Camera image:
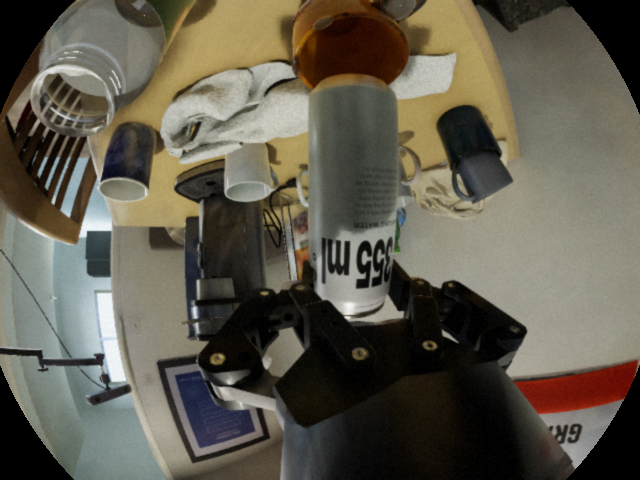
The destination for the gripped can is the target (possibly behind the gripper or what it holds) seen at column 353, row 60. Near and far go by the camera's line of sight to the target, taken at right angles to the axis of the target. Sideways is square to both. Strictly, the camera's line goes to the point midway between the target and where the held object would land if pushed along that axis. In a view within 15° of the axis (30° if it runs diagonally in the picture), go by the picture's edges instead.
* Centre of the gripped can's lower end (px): [352, 86]
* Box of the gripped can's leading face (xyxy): [316, 72, 388, 98]
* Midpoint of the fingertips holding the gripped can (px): [348, 269]
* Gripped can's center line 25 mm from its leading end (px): [353, 121]
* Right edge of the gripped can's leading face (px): [388, 86]
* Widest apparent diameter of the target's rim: 107 px
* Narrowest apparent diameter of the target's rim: 77 px
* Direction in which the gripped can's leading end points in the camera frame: [0.00, -0.97, -0.25]
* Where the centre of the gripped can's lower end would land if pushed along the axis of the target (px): [343, 62]
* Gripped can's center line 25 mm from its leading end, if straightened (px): [361, 113]
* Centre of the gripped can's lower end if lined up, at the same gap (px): [363, 85]
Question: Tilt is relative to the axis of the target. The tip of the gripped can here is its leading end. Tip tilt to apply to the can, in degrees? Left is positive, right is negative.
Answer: +16°
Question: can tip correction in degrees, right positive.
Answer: -16
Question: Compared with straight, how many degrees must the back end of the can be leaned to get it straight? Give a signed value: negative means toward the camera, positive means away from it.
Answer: -21°
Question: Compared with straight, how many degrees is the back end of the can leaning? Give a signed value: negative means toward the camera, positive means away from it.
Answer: +21°
